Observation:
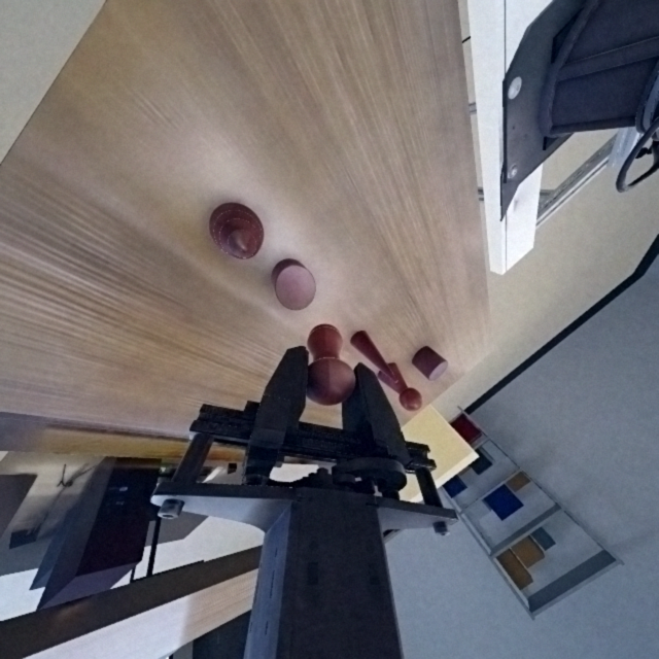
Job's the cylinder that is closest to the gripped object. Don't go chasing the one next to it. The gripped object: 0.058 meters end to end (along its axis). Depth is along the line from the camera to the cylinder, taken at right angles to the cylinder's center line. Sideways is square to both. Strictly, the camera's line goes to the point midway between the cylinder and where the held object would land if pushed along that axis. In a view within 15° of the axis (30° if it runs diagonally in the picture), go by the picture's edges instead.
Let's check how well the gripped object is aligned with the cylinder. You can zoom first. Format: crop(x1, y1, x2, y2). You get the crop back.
crop(200, 170, 440, 410)
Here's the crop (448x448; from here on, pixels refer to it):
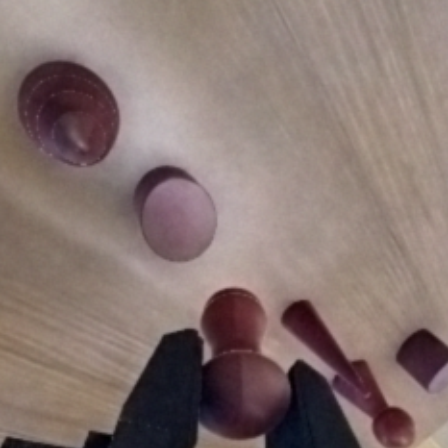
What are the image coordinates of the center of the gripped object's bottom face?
[233, 312]
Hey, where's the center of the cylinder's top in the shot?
[180, 223]
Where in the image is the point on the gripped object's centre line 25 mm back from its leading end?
[236, 351]
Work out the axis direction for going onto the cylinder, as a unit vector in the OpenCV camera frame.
[-0.40, -0.55, 0.73]
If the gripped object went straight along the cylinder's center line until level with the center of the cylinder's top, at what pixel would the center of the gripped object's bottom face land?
[196, 258]
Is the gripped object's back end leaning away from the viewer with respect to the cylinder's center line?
No
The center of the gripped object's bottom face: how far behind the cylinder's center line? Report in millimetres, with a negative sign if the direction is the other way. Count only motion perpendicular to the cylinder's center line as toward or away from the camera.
20.1
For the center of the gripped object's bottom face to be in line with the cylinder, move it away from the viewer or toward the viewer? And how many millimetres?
20.1 mm toward
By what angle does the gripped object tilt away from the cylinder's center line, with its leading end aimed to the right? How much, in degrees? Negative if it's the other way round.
14
